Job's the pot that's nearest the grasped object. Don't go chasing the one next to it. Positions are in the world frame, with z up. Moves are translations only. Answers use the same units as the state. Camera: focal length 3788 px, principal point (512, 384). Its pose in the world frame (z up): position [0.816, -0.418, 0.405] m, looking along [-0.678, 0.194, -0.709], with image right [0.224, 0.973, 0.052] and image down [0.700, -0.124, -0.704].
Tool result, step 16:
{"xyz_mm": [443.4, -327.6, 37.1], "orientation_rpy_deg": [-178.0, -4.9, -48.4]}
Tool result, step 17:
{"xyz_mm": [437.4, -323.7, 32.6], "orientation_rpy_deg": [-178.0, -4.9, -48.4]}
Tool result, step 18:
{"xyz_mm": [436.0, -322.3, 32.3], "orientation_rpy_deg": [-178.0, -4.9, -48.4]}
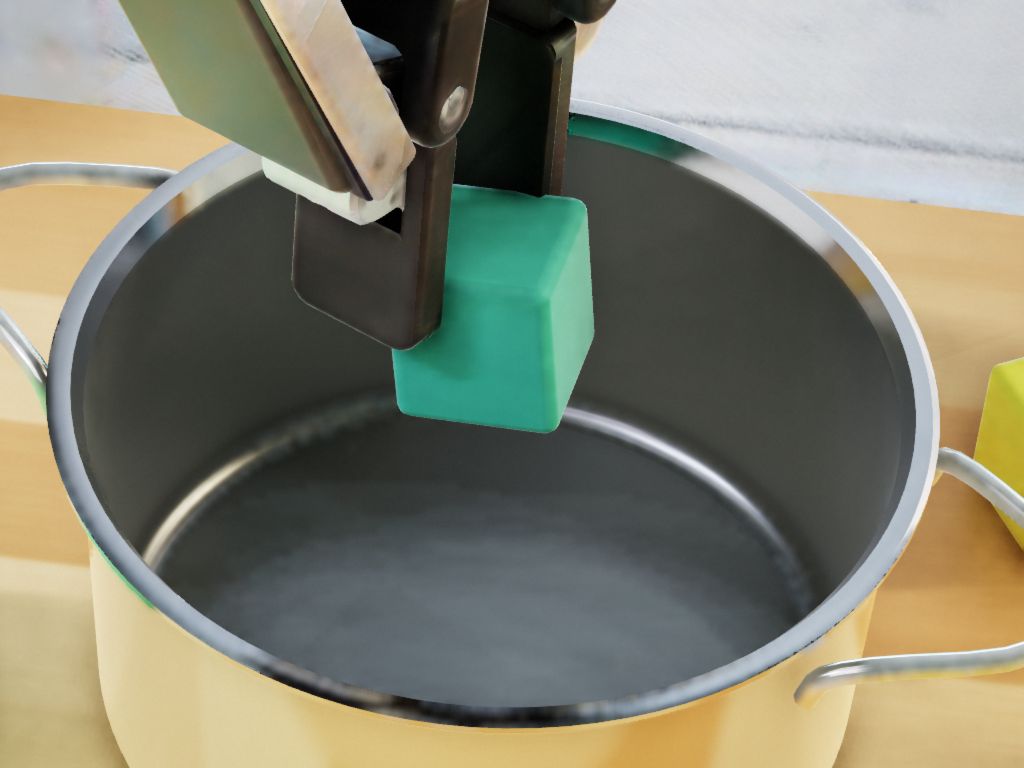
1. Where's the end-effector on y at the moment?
-322.3 mm
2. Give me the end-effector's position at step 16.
[443.4, -327.6, 37.1]
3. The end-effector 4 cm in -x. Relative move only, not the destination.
[-40.0, 0.0, 0.0]
